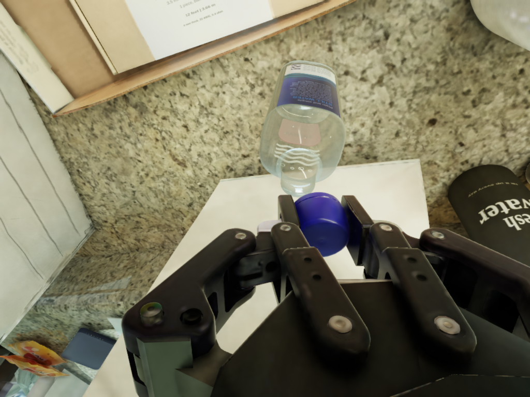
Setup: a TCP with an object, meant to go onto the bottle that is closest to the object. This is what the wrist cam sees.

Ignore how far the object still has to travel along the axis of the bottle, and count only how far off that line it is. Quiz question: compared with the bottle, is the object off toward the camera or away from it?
Toward it

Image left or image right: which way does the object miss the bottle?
Image right

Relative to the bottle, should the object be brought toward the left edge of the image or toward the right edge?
It should be brought toward the left edge.

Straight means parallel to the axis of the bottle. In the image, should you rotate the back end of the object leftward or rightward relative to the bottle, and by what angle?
Leftward, 8.4°

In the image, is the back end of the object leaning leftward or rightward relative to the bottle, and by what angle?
Rightward, 8.4°

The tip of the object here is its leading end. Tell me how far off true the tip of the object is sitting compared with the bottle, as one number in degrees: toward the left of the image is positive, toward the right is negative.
8.4°
